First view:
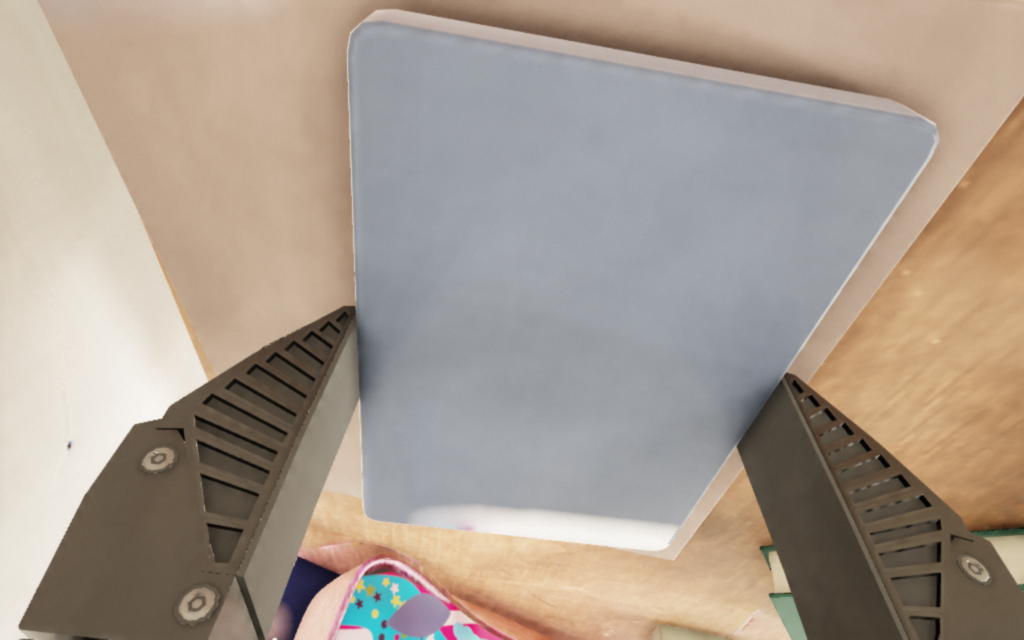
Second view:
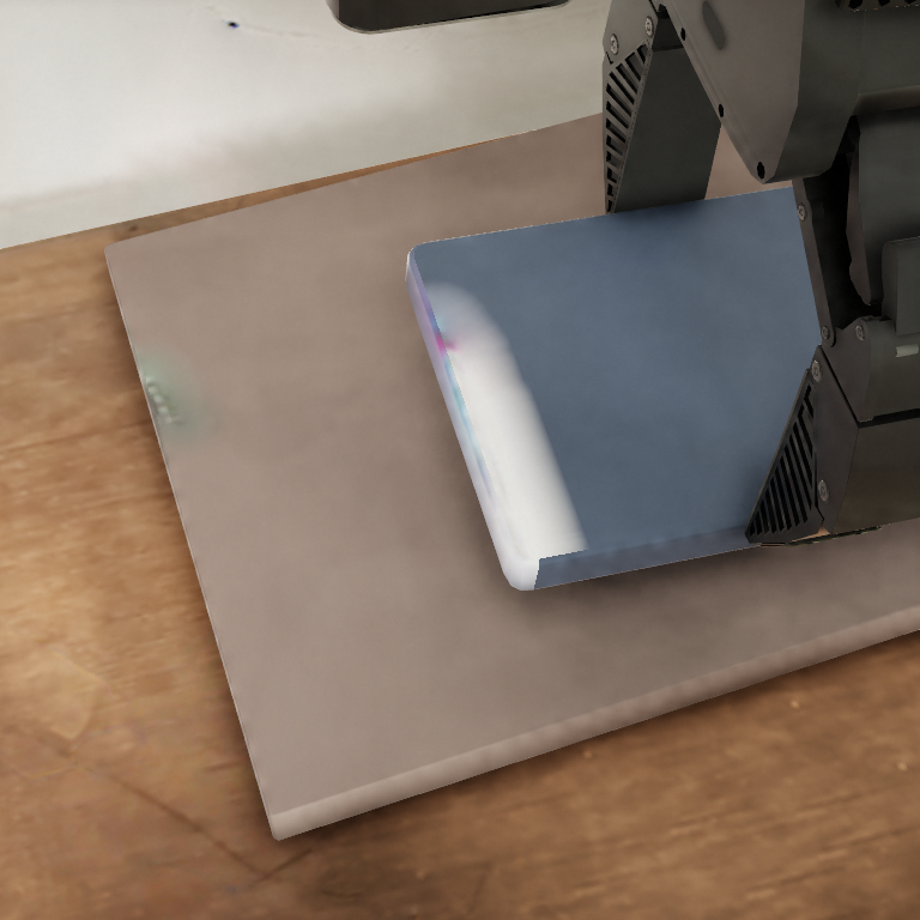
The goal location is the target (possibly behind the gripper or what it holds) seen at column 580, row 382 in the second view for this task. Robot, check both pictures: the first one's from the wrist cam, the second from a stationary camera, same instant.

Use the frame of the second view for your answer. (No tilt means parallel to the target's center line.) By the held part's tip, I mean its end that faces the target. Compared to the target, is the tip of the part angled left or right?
Left.

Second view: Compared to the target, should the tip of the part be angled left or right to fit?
Right.

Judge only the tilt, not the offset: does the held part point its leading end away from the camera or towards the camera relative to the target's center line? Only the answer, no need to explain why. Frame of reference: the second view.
Away

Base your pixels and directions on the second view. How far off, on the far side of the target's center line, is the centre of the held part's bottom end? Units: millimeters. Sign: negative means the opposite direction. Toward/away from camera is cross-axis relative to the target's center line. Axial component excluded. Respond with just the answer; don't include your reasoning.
-10.1

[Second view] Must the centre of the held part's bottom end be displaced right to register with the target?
No

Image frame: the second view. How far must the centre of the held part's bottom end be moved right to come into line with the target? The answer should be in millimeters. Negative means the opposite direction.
-38.1

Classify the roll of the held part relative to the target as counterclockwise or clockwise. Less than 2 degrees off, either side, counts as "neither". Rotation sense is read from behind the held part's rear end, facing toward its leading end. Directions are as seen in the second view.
Clockwise

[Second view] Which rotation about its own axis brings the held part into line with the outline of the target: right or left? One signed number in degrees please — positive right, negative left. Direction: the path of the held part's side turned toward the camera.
3

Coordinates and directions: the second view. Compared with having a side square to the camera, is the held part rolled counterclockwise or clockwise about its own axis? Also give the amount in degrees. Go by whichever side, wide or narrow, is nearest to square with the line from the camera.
34 degrees counterclockwise
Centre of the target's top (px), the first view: (477, 366)
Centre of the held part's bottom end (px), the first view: (562, 351)
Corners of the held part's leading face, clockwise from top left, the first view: (363, 1), (915, 102), (658, 519), (371, 487)
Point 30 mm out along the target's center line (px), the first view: (457, 442)
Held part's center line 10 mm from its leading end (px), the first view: (564, 378)
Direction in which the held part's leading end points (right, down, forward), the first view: [0.03, -0.63, 0.78]
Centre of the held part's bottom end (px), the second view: (721, 380)
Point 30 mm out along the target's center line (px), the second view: (581, 308)
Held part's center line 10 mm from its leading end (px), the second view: (729, 357)
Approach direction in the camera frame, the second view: [0.03, 0.63, 0.78]
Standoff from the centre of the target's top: 15.3 mm
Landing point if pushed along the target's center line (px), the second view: (718, 417)
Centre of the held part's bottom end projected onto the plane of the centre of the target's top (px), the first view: (566, 313)

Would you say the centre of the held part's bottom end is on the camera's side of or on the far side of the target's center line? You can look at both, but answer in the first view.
Camera's side

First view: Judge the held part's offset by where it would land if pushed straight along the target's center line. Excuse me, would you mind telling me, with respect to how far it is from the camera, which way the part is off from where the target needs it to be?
Too near the camera
